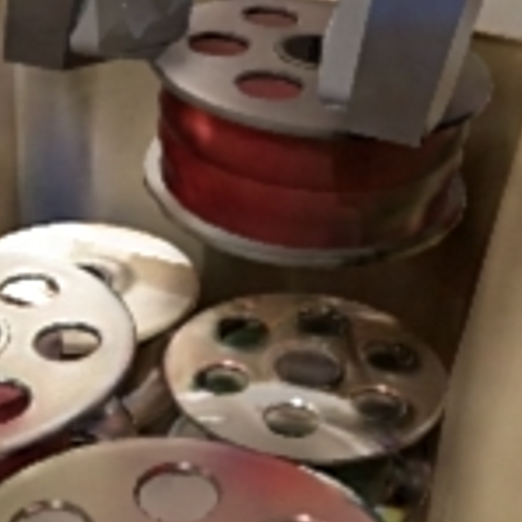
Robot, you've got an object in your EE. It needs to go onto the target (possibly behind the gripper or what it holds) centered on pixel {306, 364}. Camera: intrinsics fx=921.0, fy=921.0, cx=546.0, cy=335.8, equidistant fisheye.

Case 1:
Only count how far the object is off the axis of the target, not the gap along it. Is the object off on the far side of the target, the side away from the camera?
Yes

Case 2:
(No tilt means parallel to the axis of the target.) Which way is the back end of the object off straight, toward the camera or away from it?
Toward the camera, by 6°.

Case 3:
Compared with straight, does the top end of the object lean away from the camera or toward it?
toward
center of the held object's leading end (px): (305, 176)
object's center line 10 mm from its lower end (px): (320, 63)
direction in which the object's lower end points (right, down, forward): [-0.24, 0.77, 0.59]
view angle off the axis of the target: 55°
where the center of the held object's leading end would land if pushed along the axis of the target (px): (287, 356)
